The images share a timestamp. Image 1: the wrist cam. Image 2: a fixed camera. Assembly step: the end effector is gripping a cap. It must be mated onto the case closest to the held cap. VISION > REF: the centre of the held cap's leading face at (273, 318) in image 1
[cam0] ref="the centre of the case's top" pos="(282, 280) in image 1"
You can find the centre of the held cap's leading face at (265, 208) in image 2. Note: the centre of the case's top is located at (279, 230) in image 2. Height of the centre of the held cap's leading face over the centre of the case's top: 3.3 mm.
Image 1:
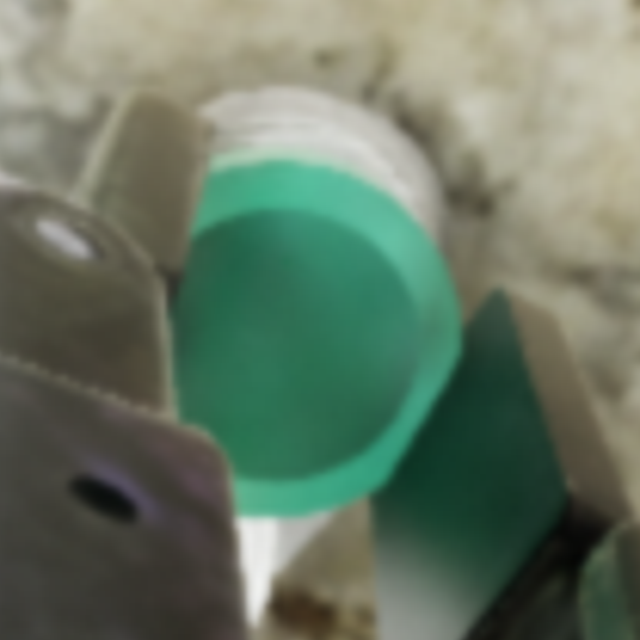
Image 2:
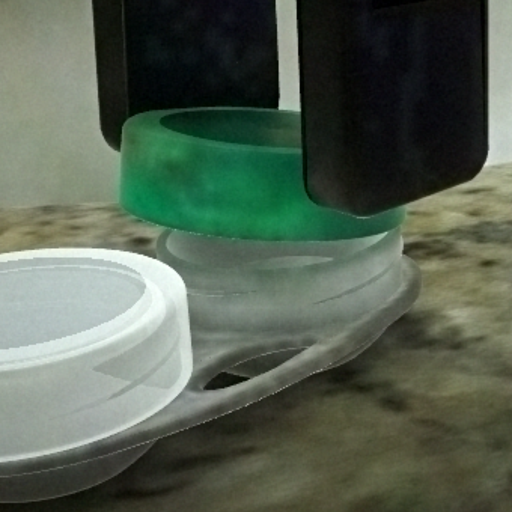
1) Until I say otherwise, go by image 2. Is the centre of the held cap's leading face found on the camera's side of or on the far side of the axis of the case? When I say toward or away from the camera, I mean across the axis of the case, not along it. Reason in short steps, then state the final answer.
Image 2: leading end at (265, 208), case at (279, 230)
Image 1: leading end at (273, 318), case at (282, 280)
Let g be the gap along the axis, d the offset away from image 2's camera, and s the offset to the right in image 2
s ≈ -1.4 mm
In image 2 it looks 2.5 mm out along the axis: 0.95 g + 0.32 d = 2.5
In image 1 it looks 3.5 mm out along the axis: 0.38 g - 0.83 d - 0.41 s = 3.5
Solving: g = 3.3 mm, d = -2.0 mm
Answer: camera's side
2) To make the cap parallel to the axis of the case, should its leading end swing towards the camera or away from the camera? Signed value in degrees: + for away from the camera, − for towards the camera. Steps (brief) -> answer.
Leading end at (265, 208)
10 mm back along its center line: (272, 119)
If it were straight, that would be at (258, 121)
The difference has a component of 2.2 px away from the camera
At about 2.32 px/mm, that's 2.2 / 2.32 = 0.9 mm
Its tail end leans asin(0.9 / 10) = 5° that way, so its leading end points towards the camera
Answer: 5
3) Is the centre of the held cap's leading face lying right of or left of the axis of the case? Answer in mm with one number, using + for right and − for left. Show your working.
Leading end at (265, 208), case at (279, 230)
Gap along the axis ≈ 3.3 mm
Pushed straight on, it lands at (267, 236)
Its miss has a component of 12.8 px left
Scale that way ≈ 9.22 px/mm
Offset = 12.8 / 9.22 = 1.4 mm
Answer: -1.4
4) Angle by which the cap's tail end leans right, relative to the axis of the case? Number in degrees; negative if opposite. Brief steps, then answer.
Leading end at (265, 208)
10 mm back along its center line: (272, 119)
If it were straight, that would be at (258, 121)
The difference has a component of 14.0 px right
At about 9.45 px/mm, that's 14.0 / 9.45 = 1.5 mm
Its tail end leans asin(1.5 / 10) = 9° that way, so its leading end points left
Answer: 9
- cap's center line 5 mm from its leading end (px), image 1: (276, 334)
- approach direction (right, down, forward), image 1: [-0.01, -0.36, 0.93]
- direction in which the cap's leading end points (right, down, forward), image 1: [-0.12, -0.23, 0.97]
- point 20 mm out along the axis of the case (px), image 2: (266, 56)
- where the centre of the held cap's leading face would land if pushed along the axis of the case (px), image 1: (275, 304)
